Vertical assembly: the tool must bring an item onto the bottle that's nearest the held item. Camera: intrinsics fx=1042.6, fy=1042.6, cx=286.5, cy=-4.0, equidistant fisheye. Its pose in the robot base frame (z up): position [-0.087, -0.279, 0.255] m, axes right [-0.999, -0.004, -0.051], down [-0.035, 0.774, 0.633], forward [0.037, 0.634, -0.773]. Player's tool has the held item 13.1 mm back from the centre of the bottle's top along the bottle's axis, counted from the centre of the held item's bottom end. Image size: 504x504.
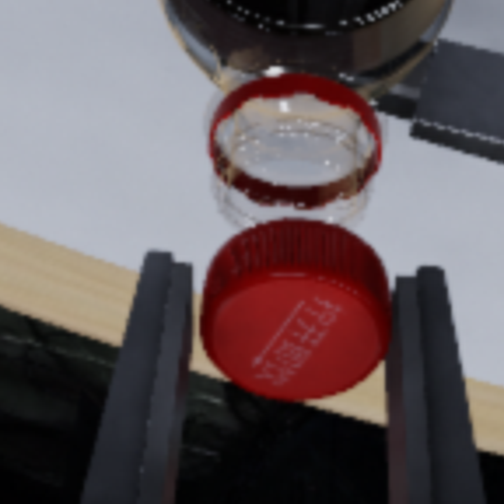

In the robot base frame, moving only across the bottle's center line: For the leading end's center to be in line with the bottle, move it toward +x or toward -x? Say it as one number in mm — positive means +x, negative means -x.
1.6

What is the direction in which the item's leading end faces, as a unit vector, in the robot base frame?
[0.02, 0.25, -0.97]

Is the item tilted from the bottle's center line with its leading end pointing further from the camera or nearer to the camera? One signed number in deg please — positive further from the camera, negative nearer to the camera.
14.8

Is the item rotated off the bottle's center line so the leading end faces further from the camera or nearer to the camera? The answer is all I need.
Further

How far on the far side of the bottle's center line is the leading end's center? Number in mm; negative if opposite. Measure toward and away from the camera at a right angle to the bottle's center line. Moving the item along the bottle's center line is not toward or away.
5.7

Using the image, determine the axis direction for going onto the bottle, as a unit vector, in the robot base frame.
[0.00, 0.00, -1.00]

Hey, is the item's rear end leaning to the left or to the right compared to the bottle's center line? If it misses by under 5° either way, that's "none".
none

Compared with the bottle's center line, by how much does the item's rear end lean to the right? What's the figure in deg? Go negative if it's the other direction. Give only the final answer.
0.6

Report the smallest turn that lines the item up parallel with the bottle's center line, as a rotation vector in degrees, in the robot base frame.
[-15, 1, 0]

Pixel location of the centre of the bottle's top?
(291,204)

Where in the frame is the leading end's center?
(297,288)

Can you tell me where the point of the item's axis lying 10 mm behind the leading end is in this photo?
(295,330)

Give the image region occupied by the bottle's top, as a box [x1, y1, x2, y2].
[215, 154, 366, 249]

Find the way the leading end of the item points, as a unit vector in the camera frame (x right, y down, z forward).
[0.03, -0.42, 0.91]

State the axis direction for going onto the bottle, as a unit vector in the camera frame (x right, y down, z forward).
[0.05, -0.63, 0.77]

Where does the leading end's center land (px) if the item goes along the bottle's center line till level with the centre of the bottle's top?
(300,225)

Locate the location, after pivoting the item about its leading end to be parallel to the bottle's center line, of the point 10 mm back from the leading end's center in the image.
(294,341)

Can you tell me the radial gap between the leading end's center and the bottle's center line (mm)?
5.9 mm
